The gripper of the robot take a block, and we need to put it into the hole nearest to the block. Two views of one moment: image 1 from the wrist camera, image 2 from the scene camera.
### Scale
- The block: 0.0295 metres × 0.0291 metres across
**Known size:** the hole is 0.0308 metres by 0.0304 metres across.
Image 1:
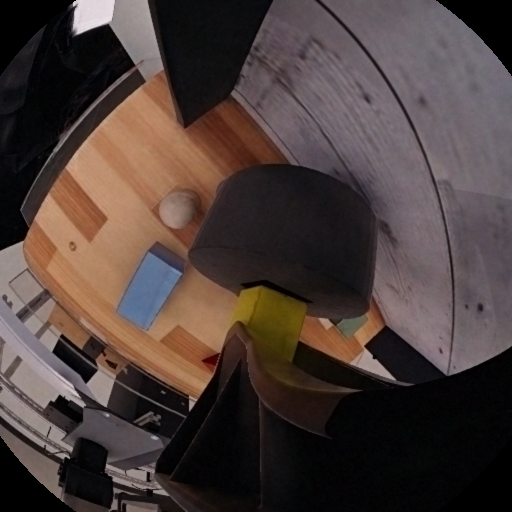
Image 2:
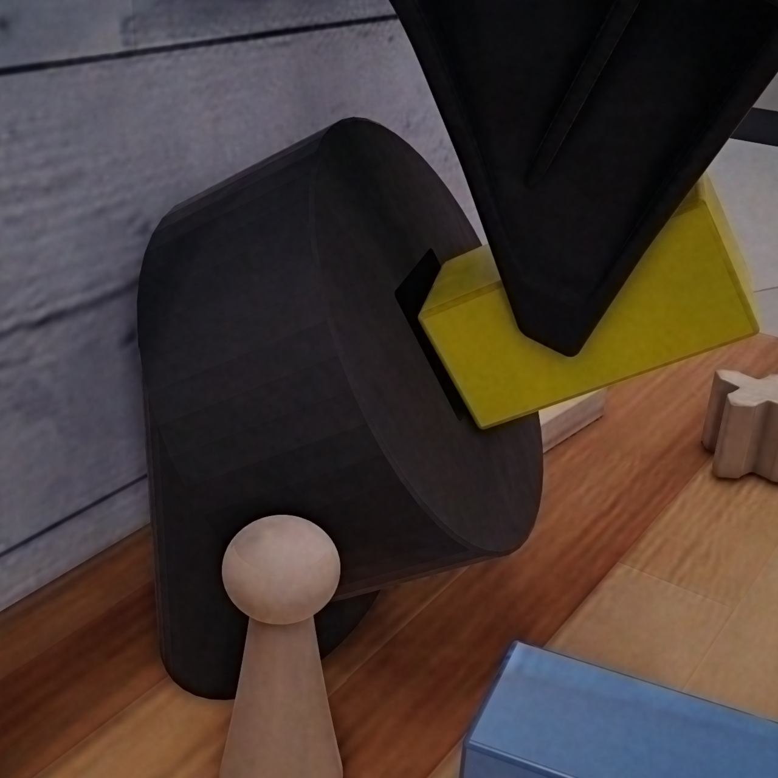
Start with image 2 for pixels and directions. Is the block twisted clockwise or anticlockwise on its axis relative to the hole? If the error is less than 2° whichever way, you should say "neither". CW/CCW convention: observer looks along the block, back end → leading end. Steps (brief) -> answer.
Across its leading end, its midline runs from [428, 288] to [489, 399]
Matched to the hole, that would run from [429, 285] to [488, 401]
So it's rolled about 5° anticlockwise
Answer: Anticlockwise
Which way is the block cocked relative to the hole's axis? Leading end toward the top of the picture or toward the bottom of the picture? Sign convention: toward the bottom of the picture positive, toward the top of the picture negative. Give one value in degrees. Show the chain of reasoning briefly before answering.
Leading end at [459, 344]
50 mm back along its center line: [681, 259]
If it were straight, that would be at [681, 261]
The difference has a component of 2.6 px toward the top of the picture
At about 5.05 px/mm, that's 2.6 / 5.05 = 0.5 mm
Its back end leans asin(0.5 / 50) = 1° that way, so its leading end points toward the bottom of the picture
Answer: 1
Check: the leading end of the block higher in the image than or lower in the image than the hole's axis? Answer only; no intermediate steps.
Lower
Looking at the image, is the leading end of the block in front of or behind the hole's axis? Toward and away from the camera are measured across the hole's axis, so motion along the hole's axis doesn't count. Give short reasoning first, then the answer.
Image 2: leading end at [459, 344], hole at [445, 331]
Image 1: leading end at [273, 296], hole at [274, 293]
Let g be the gap along the axis, d the offset away from image 2's camera, and s the offset downward in image 2
s ≈ 3.9 mm
In image 2 it looks 1.9 mm out along the axis: 0.93 g + 0.37 d = 1.9
In image 1 it looks -0.4 mm across the axis (right is positive): 0.7 d - 0.71 s = -0.4
Solving: g = 0.7 mm, d = 3.4 mm
Answer: Behind
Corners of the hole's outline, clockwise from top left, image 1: [238, 284], [265, 279], [314, 302], [281, 303]
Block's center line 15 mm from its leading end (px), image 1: [265, 322]
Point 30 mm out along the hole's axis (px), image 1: [256, 347]
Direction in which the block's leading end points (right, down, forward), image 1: [0.30, -0.89, 0.35]
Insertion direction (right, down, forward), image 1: [0.32, -0.88, 0.35]
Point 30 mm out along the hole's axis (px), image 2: [573, 282]
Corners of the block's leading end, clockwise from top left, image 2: [440, 261], [498, 368], [479, 433], [414, 317]
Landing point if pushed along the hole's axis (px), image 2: [456, 345]
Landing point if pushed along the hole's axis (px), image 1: [273, 295]
